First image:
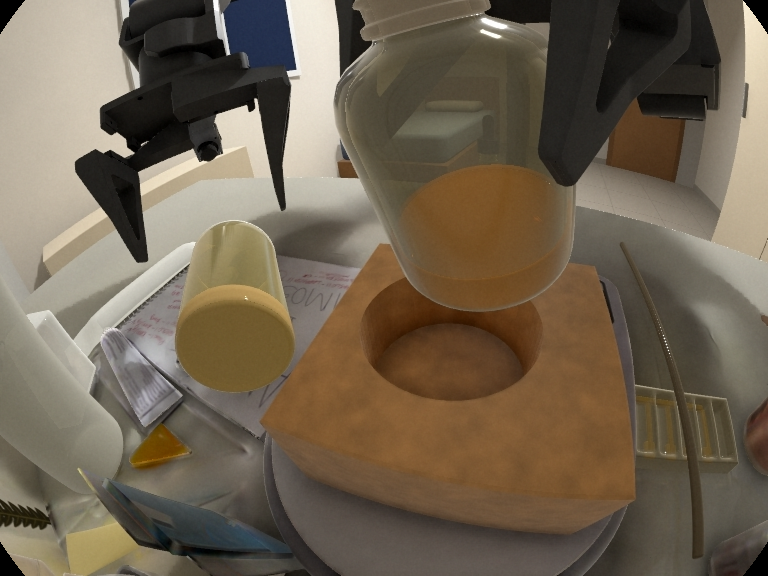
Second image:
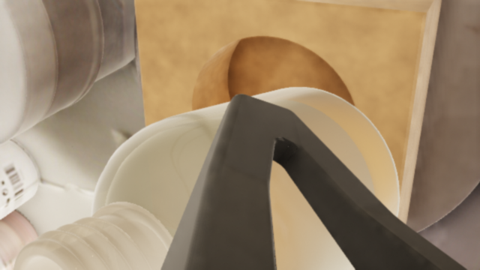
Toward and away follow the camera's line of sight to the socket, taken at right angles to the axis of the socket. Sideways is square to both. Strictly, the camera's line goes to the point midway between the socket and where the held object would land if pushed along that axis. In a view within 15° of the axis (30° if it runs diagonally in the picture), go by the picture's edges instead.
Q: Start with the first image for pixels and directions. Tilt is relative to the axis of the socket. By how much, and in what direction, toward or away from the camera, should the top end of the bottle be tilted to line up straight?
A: 13.4° away from the camera
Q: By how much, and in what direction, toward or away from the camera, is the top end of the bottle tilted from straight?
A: 13.4° toward the camera
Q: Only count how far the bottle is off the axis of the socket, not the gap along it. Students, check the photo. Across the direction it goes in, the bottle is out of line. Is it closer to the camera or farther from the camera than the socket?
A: Farther
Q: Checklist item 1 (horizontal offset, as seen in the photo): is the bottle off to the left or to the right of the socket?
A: Right
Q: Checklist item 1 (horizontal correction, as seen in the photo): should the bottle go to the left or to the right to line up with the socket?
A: Left
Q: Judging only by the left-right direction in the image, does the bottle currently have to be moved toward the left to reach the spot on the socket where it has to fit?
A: Yes
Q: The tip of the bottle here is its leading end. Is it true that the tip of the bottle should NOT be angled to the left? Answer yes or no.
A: no
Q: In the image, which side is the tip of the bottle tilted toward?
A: Right
